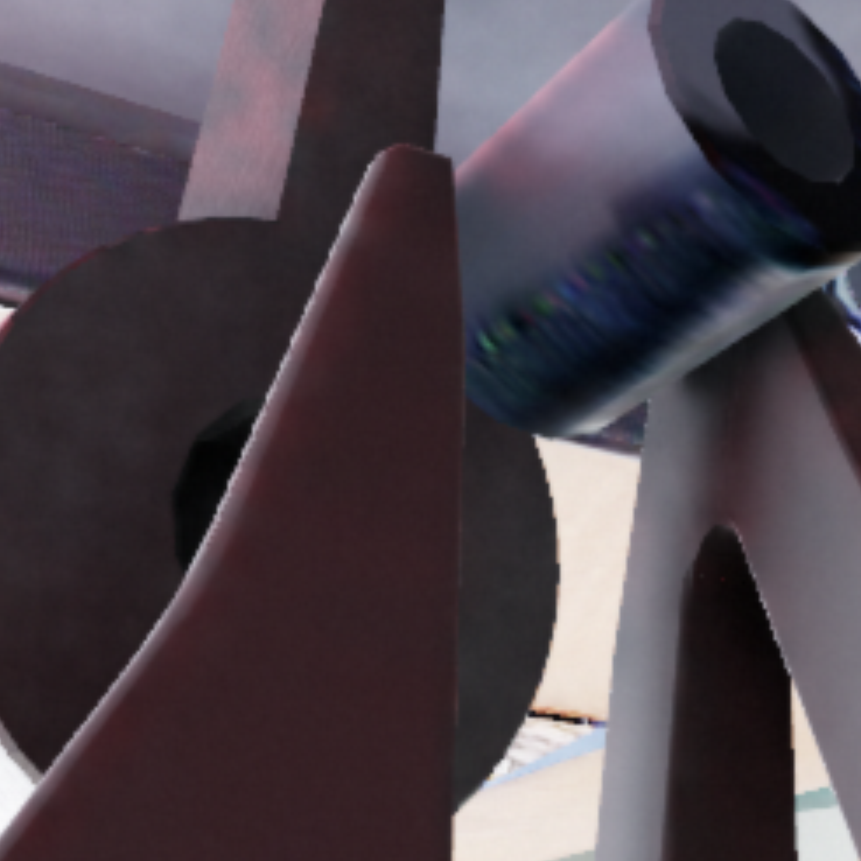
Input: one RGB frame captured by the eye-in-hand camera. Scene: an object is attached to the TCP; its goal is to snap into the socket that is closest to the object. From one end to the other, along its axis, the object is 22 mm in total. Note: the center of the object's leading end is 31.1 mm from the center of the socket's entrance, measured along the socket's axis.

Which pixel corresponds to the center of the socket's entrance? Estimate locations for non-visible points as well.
(301, 525)

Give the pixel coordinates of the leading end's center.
(518, 311)

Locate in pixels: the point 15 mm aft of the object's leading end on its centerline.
(689, 172)

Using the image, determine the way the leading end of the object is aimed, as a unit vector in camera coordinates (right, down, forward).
[-0.64, 0.46, 0.62]

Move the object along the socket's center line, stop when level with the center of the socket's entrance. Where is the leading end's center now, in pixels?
(257, 452)

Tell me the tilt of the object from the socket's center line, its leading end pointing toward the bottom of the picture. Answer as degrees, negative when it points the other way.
8

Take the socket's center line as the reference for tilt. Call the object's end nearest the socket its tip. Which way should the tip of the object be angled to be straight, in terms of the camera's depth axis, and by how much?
Away from the camera, 3°

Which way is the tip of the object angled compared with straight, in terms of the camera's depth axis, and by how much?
Toward the camera, 3°

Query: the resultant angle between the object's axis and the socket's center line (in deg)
9
